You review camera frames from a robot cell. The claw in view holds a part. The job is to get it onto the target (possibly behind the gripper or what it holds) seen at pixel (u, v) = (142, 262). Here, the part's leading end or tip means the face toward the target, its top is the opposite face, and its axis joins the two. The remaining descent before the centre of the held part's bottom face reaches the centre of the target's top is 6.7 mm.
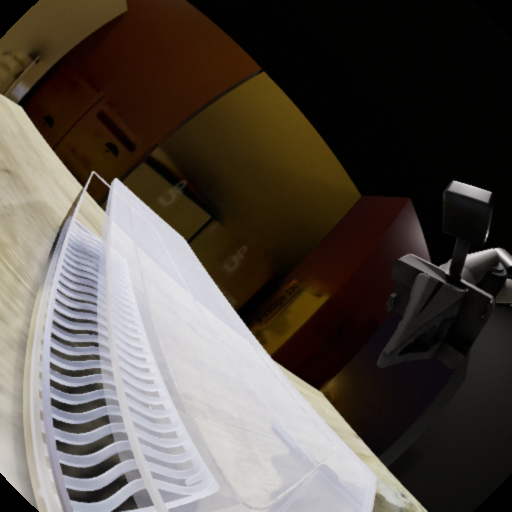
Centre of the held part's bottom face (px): (179, 289)
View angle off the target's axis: 73°
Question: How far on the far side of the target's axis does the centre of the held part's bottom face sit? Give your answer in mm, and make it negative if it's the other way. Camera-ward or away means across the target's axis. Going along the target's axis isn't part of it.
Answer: -7.1
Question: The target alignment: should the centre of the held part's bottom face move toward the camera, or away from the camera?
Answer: Away
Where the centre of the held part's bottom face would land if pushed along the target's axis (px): (172, 296)
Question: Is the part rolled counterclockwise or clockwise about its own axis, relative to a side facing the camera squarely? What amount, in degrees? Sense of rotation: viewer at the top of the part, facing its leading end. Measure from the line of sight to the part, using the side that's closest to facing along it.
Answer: Counterclockwise, 36°
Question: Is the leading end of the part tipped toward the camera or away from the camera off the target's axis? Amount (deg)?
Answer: Away, 1°
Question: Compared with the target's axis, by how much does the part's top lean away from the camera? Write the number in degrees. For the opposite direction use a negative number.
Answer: -1
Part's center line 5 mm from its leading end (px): (185, 283)
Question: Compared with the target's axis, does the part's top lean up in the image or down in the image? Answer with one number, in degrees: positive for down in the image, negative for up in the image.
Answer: -1
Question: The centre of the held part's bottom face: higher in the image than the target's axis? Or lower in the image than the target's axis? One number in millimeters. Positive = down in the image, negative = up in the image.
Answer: 27.3
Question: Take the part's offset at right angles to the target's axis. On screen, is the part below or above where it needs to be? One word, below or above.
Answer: below
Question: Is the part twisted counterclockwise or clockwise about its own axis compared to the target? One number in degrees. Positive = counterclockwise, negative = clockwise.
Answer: -3
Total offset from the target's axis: 28.2 mm
